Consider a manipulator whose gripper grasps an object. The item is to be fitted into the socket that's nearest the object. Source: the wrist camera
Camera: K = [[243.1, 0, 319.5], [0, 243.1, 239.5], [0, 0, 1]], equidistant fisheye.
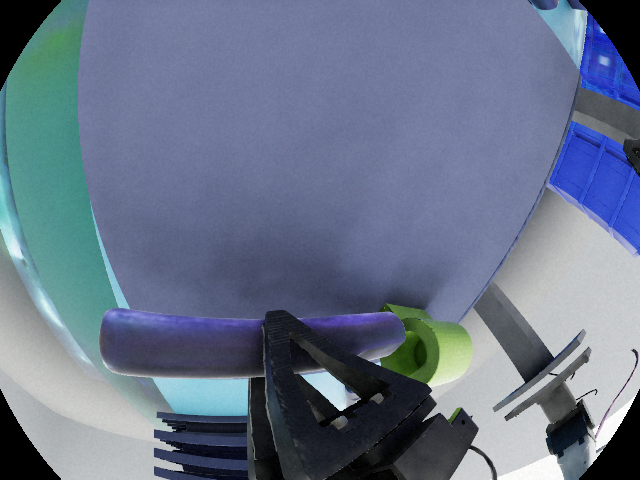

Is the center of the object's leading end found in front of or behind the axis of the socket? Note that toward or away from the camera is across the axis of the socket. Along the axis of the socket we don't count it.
behind
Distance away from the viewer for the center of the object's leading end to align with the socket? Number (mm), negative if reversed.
-14.7
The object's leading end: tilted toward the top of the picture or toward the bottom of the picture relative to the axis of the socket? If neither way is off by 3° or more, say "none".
up
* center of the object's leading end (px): [389, 333]
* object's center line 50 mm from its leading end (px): [334, 342]
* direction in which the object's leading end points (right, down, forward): [0.85, 0.13, 0.51]
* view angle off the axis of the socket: 38°
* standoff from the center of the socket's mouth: 4.4 mm
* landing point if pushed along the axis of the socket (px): [392, 333]
